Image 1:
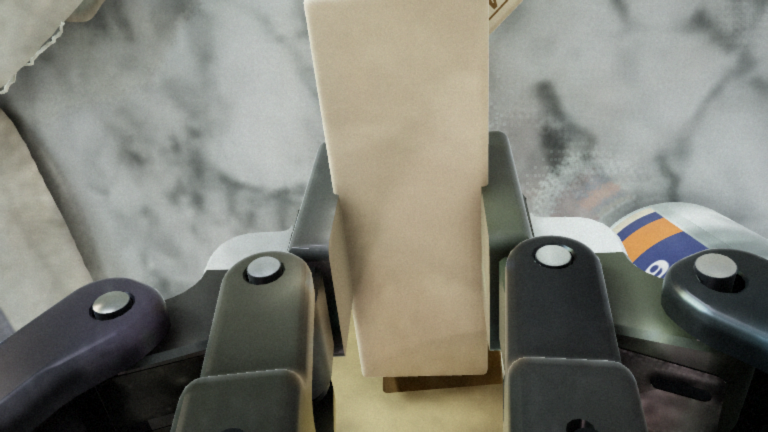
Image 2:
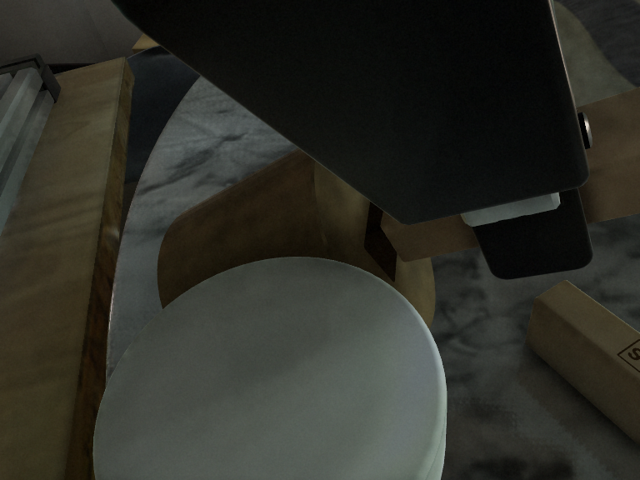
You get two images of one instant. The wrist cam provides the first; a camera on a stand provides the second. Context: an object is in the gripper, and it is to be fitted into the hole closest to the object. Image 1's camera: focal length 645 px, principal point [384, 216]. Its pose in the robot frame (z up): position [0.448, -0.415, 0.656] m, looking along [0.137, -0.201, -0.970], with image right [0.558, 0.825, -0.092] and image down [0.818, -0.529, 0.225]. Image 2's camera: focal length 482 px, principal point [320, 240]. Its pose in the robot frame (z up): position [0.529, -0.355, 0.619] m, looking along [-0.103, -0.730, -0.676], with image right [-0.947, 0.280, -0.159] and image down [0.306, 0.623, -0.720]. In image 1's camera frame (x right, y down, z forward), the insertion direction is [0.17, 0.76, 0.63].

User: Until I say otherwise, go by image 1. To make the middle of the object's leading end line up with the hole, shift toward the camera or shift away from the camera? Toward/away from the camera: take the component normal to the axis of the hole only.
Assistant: away
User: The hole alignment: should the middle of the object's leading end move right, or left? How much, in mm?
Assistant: right, 3.4 mm
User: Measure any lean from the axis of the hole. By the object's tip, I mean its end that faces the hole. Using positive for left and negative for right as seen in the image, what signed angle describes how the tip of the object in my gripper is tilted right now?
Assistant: 5°
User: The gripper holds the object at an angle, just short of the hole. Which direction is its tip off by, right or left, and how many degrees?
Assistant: Left, 5 degrees
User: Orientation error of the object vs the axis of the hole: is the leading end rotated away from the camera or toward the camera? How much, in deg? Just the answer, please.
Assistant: toward, 5°
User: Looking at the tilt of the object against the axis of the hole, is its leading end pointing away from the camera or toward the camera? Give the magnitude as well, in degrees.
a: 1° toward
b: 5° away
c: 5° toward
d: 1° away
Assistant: c
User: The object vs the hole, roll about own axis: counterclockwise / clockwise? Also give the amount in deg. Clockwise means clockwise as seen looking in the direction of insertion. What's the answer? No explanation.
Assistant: clockwise, 1°
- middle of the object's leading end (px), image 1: [424, 350]
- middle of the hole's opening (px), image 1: [442, 358]
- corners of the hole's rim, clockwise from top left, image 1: [383, 335], [498, 325], [506, 383], [382, 393]
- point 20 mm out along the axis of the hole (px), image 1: [430, 294]
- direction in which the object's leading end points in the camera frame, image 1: [0.09, 0.82, 0.57]
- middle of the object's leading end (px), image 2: [397, 213]
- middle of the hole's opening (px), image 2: [383, 232]
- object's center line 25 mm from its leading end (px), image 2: [490, 188]
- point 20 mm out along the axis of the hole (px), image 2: [450, 205]
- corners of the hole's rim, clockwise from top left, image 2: [372, 184], [399, 219], [394, 283], [363, 247]
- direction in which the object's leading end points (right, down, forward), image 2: [-0.83, 0.22, 0.52]
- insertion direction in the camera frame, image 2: [-0.79, 0.33, 0.51]
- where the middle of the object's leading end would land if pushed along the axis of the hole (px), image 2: [380, 220]
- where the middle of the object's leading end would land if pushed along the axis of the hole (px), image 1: [427, 366]
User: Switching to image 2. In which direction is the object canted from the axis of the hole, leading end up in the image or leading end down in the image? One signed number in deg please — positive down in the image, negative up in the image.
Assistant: -7
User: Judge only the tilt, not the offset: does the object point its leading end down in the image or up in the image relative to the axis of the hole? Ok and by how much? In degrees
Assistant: up, 7°
